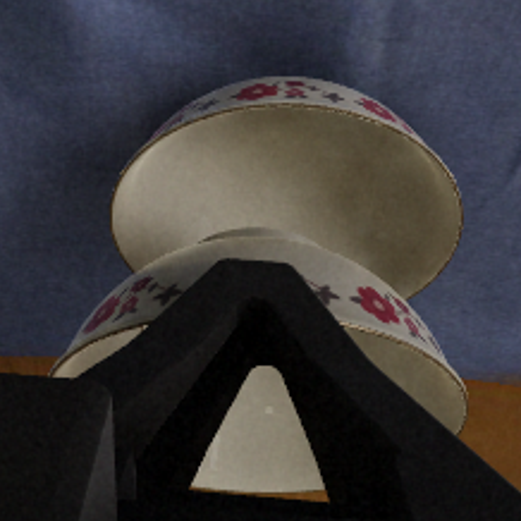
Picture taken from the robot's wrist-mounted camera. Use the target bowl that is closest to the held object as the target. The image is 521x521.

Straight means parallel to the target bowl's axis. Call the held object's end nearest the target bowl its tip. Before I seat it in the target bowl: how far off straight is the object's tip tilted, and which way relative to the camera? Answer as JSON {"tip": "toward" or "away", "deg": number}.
{"tip": "toward", "deg": 3}
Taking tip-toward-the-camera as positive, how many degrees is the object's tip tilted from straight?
3 degrees
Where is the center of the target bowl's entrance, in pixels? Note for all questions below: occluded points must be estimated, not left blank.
[284, 234]
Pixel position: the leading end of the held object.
[258, 272]
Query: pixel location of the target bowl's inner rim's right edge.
[455, 237]
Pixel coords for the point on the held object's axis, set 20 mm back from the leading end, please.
[256, 345]
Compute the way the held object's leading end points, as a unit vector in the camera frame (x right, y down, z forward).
[0.03, -0.74, 0.67]
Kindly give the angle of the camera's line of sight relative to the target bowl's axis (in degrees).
51
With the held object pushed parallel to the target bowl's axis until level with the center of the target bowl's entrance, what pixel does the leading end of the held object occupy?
[259, 234]
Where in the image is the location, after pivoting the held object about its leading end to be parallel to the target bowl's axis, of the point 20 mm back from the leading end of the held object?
[256, 343]
